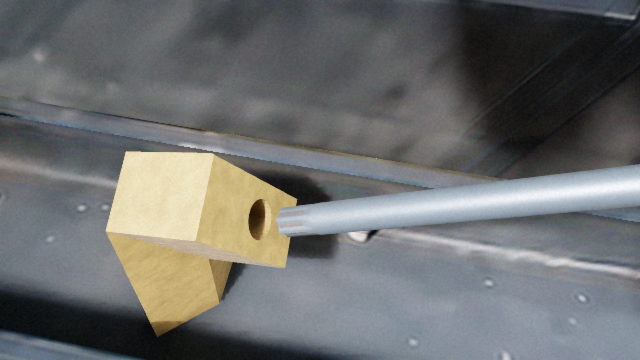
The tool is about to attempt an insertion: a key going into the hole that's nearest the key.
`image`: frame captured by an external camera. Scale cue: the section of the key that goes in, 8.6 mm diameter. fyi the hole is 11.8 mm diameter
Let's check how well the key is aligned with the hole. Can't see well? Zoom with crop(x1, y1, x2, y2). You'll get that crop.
crop(220, 170, 380, 330)
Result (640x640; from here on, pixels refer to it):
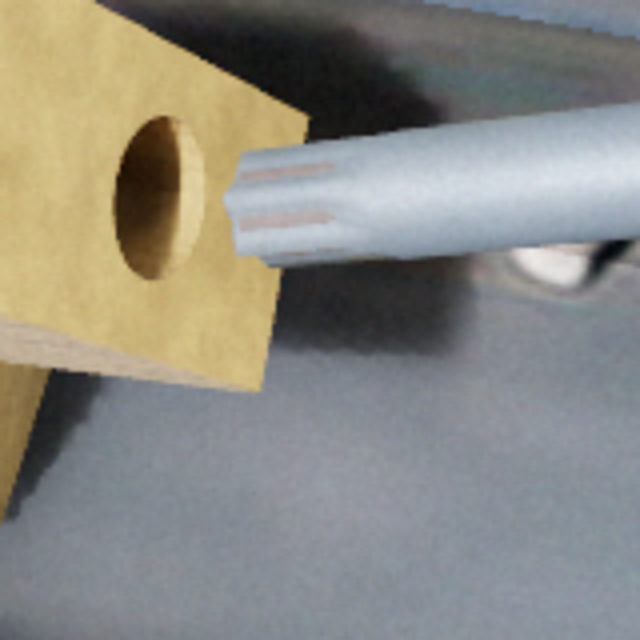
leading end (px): (250, 210)
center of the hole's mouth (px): (160, 198)
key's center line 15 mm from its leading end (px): (440, 191)
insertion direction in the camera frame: [-0.89, -0.04, 0.46]
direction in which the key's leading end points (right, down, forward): [-0.87, 0.12, 0.47]
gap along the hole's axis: 7.2 mm
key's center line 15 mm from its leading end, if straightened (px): (442, 227)
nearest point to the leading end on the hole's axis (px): (247, 205)
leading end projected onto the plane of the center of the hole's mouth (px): (163, 203)
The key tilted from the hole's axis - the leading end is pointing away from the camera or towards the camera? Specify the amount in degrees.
away, 1.6°
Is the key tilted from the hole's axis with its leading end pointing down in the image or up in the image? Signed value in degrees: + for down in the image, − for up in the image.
8.9
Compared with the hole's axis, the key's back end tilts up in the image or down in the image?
up
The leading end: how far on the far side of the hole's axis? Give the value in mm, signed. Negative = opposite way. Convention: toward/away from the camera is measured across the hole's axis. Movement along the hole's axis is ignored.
0.5
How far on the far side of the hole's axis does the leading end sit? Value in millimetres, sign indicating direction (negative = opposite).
0.5
